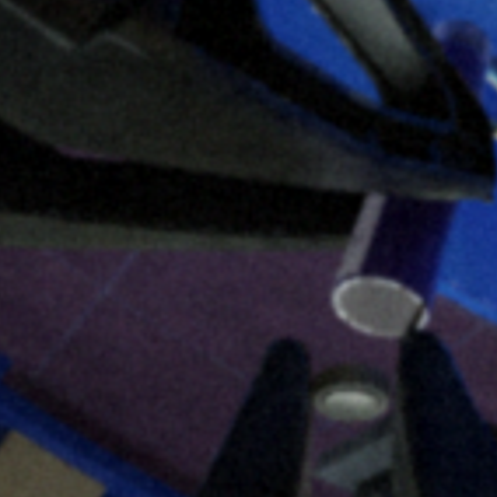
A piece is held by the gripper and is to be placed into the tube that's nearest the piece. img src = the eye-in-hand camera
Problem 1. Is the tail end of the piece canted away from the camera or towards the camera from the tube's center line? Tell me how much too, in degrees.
4° towards
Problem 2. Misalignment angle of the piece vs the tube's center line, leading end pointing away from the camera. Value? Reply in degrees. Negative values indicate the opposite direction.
4
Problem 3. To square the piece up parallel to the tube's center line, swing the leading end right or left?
Right
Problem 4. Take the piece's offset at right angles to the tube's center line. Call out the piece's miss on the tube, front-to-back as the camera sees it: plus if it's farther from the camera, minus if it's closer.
-1.5 mm
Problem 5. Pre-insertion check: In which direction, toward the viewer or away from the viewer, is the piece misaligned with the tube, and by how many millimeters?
Toward the viewer, 1.5 mm
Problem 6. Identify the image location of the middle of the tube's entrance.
(379, 307)
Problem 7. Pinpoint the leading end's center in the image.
(351, 382)
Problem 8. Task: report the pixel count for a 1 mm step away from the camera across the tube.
4.5
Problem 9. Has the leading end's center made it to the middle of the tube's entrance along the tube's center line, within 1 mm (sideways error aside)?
No
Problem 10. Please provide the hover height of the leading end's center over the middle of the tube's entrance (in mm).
13.2
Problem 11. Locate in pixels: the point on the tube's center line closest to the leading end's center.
(351, 389)
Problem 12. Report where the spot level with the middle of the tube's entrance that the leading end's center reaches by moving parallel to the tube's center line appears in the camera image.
(379, 300)
